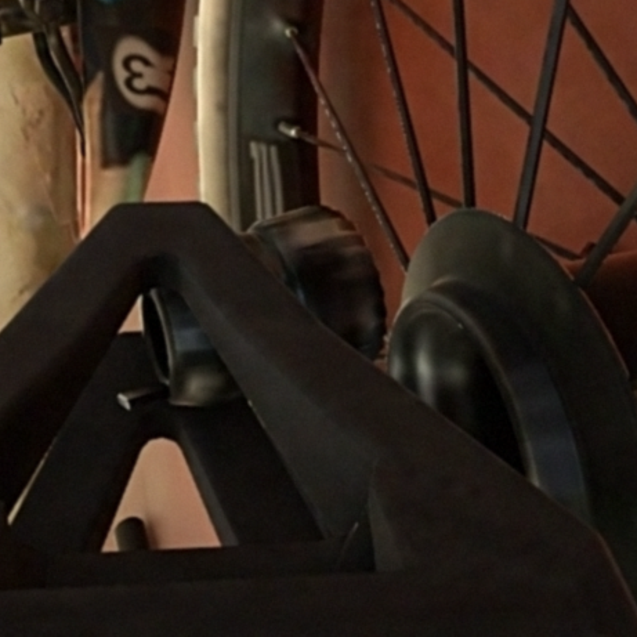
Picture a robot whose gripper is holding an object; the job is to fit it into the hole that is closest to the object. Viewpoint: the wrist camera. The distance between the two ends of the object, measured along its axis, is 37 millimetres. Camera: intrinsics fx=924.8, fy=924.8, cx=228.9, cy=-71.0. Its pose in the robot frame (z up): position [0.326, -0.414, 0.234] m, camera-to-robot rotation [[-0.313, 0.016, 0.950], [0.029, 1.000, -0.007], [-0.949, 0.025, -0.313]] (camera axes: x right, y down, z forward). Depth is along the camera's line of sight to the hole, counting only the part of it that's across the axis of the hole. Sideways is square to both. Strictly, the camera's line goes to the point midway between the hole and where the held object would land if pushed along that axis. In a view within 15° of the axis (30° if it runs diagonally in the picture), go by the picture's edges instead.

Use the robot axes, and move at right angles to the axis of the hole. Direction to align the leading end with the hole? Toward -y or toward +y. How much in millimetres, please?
+y, 17.6 mm

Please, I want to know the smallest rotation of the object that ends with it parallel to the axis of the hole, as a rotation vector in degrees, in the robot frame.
[5, 3, 0]

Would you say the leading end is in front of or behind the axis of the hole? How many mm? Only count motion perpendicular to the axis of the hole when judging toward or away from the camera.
Behind, 5.7 mm

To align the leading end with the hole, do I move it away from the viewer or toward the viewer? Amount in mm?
Toward, 5.7 mm

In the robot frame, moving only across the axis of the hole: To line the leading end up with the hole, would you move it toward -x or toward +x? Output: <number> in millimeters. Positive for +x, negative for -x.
-15.4

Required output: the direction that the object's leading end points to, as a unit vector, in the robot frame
[0.05, -0.09, -0.99]

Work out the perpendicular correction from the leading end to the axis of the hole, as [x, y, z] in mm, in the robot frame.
[-15.4, 17.6, 0.0]

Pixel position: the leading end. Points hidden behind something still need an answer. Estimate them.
[352, 281]

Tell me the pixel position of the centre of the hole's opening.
[448, 441]

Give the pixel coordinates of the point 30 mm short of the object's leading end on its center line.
[162, 335]

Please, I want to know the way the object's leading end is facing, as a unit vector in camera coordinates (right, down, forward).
[0.93, -0.12, 0.36]

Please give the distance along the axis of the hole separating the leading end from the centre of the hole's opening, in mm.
6.5 mm

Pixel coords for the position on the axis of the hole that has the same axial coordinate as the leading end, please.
[406, 451]

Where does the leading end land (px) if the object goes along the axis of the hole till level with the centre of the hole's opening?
[390, 274]
